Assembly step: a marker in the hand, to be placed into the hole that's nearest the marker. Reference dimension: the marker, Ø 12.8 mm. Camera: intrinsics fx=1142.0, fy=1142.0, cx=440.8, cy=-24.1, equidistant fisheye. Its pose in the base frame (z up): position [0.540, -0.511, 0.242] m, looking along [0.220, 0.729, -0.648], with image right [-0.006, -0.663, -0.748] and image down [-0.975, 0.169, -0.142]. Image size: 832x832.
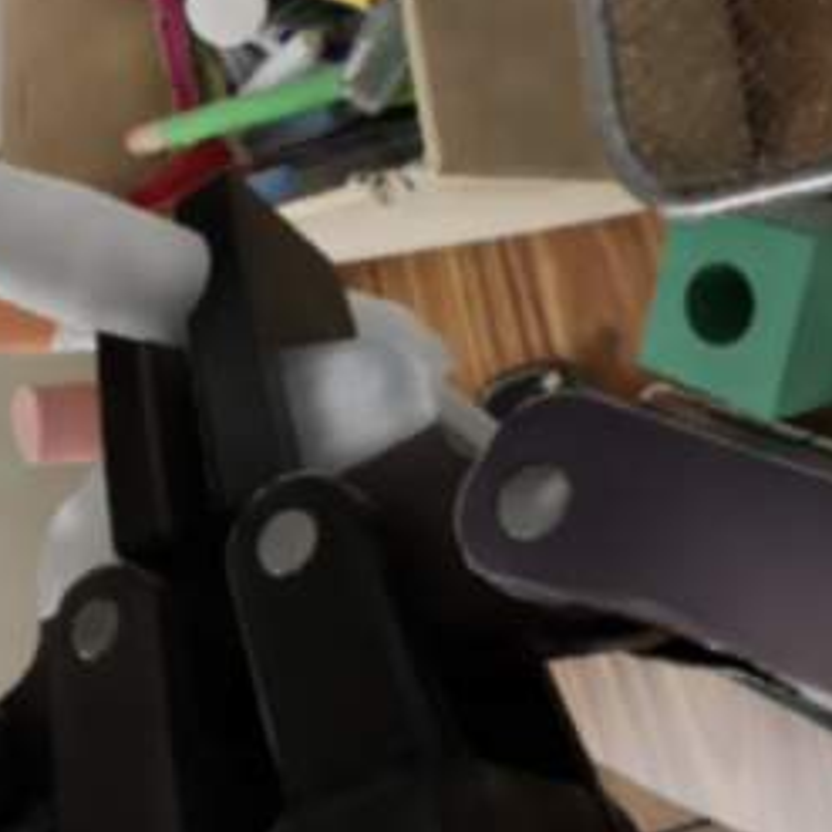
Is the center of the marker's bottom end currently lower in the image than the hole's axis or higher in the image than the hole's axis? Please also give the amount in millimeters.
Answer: 4.7 mm lower
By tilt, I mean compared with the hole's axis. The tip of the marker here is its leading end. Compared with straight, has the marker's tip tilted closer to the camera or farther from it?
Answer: Farther from the camera.
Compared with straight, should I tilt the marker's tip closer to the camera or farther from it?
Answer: Closer to the camera.
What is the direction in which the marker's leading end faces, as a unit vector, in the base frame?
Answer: [-0.20, 0.45, -0.87]
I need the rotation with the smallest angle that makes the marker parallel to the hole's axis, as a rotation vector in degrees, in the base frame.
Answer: [-27, -12, 0]
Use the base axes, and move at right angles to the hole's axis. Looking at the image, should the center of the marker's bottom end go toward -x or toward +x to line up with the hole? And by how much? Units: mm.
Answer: 4.8 mm +x
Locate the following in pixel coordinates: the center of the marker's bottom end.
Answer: (447, 365)
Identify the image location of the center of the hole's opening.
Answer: (718, 304)
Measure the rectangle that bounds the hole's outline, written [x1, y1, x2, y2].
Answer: [684, 262, 754, 346]
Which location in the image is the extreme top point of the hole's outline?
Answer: (713, 262)
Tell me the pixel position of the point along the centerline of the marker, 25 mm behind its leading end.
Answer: (383, 348)
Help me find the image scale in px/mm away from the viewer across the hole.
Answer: 4.1
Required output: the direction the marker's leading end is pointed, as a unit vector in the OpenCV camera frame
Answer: [0.35, 0.40, 0.85]
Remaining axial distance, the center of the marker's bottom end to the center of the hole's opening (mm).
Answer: 71.9 mm
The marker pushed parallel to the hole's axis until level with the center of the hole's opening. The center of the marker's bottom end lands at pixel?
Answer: (718, 328)
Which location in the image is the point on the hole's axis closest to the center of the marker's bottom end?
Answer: (448, 334)
